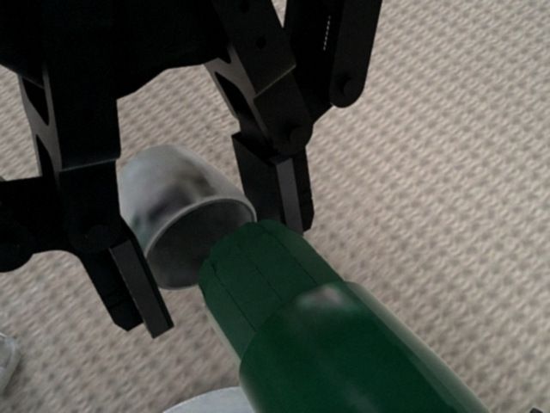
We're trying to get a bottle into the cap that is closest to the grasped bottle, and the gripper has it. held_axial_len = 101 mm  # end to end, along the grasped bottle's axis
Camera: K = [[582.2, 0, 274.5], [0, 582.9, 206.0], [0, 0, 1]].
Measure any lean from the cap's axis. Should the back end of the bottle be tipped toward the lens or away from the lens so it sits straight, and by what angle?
Away from the lens, 11°
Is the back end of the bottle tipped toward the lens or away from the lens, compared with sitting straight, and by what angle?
Toward the lens, 11°
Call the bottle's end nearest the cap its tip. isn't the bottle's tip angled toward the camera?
no
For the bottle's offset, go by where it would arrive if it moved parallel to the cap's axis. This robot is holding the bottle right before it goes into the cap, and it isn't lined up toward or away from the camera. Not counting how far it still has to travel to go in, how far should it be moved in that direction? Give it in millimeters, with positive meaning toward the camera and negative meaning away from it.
-10 mm
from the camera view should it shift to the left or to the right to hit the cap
to the left
